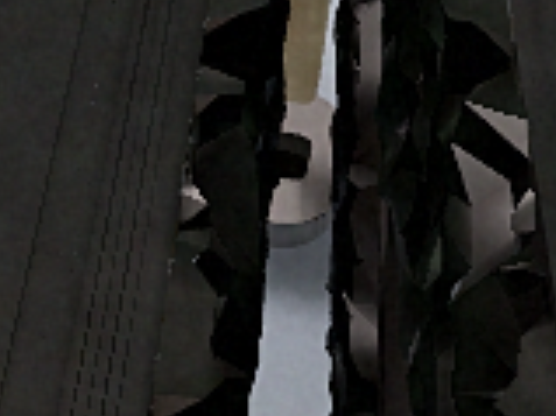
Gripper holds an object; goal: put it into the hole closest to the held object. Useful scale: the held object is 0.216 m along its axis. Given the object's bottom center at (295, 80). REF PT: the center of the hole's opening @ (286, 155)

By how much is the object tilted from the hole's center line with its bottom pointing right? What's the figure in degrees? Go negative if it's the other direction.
0.7
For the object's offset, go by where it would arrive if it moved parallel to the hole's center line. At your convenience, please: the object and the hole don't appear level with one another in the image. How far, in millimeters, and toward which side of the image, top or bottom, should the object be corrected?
Toward the bottom, 6 mm
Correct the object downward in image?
Yes
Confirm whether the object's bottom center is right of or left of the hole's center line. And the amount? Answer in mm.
right, 1 mm
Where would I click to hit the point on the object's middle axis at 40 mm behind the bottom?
(300, 16)
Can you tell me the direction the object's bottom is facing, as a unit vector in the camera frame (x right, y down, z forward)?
[0.03, 0.19, 0.98]
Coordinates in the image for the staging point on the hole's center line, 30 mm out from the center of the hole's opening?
(291, 122)
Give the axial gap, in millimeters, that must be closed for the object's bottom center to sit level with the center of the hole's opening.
Unclear from nearly end-on: probably 27 to 56 mm. A side view would help.
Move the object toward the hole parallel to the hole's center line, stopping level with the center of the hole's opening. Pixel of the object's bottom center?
(290, 121)
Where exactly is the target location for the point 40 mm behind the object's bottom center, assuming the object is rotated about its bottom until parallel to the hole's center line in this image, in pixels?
(304, 14)
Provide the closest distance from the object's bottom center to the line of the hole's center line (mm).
6 mm
